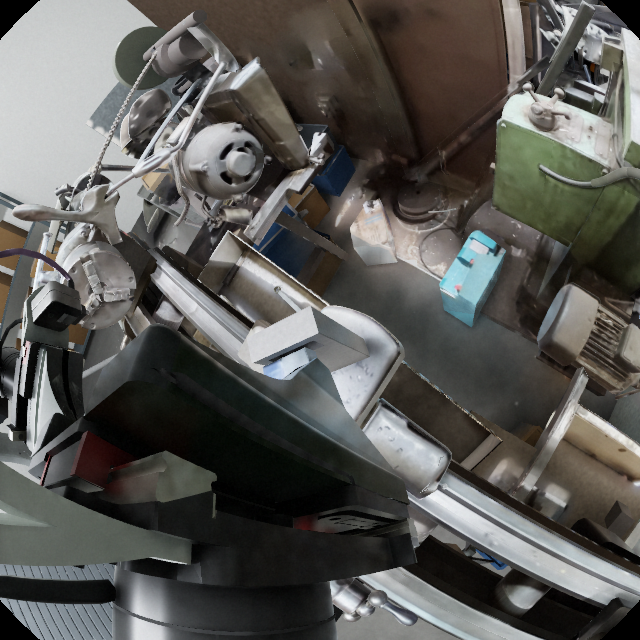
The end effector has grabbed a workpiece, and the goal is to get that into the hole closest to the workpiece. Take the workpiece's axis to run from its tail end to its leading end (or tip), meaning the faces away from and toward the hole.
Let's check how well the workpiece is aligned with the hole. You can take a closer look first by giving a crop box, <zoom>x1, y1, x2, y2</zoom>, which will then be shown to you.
<zoom>220, 280, 360, 420</zoom>
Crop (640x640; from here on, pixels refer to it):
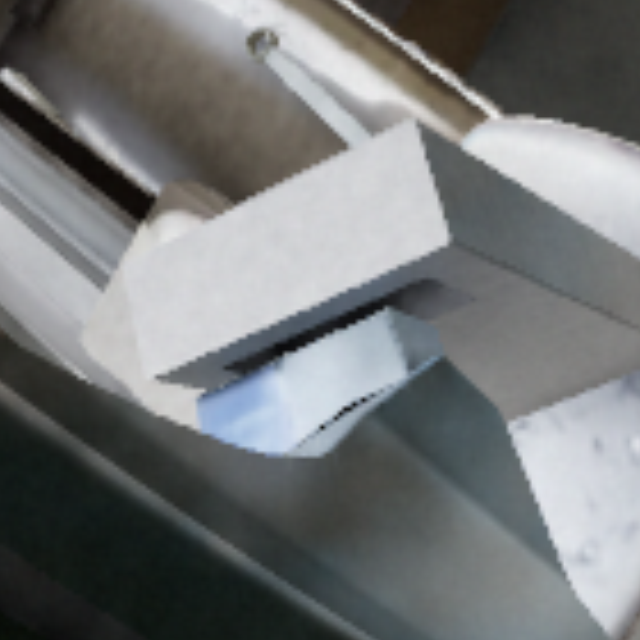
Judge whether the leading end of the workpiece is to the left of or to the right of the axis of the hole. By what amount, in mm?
left, 5.1 mm
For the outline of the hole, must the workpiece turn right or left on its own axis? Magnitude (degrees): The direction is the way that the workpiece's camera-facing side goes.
left, 2°
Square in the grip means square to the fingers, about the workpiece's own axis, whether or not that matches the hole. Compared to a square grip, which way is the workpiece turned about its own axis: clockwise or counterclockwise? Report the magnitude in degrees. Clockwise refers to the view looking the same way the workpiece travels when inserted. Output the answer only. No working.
0°
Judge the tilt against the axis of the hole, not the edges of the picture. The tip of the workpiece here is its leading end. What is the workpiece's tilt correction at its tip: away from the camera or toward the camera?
The tip needs 2° toward the camera.
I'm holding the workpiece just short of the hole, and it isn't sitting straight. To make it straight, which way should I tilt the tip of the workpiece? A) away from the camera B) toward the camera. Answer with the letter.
B
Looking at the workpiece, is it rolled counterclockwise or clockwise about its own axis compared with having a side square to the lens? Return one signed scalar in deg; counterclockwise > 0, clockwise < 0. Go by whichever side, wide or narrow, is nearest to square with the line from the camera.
27
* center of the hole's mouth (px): (349, 334)
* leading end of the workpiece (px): (314, 362)
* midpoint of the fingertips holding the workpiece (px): (292, 419)
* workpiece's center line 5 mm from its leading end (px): (324, 400)
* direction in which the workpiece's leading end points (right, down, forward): [-0.28, -0.86, 0.41]
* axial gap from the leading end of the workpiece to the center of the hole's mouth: 2.8 mm
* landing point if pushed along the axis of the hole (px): (308, 341)
